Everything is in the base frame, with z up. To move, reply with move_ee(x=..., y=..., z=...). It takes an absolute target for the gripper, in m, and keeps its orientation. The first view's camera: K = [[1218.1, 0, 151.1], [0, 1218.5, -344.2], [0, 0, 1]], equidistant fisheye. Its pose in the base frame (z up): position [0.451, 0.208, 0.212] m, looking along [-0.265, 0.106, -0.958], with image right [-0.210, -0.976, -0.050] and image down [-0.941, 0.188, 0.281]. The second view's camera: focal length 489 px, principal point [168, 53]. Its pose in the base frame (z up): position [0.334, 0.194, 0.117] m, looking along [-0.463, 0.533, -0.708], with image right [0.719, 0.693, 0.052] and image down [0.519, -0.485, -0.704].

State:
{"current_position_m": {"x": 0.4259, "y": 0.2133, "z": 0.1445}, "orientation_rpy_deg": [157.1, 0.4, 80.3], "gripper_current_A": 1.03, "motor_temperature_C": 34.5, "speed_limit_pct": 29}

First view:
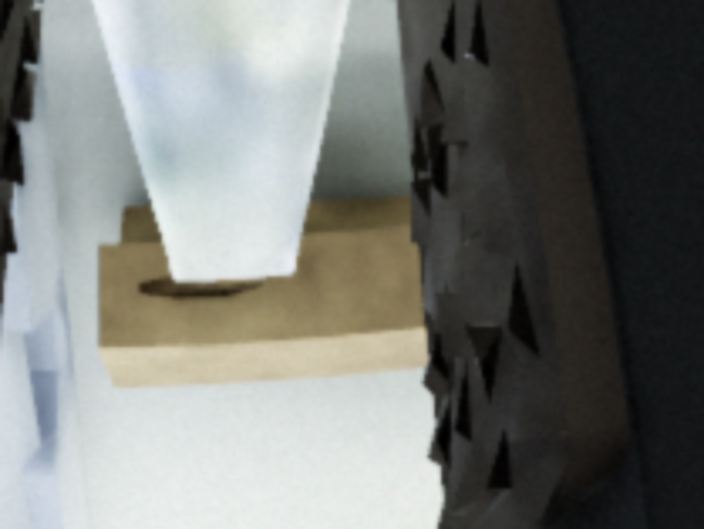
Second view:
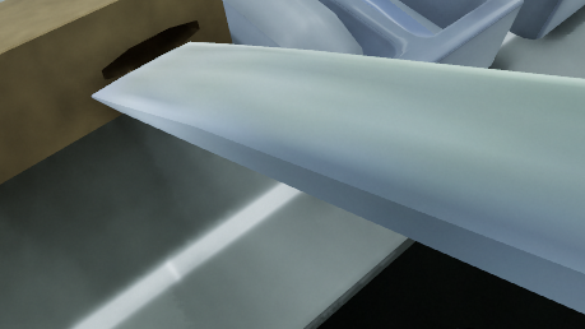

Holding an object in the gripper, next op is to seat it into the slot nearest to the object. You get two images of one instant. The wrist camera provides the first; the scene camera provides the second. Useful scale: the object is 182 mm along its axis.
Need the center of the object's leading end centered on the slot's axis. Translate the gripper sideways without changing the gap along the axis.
move_ee(x=0.4270, y=0.2192, z=0.1444)
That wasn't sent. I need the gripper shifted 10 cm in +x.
move_ee(x=0.5259, y=0.2133, z=0.1445)
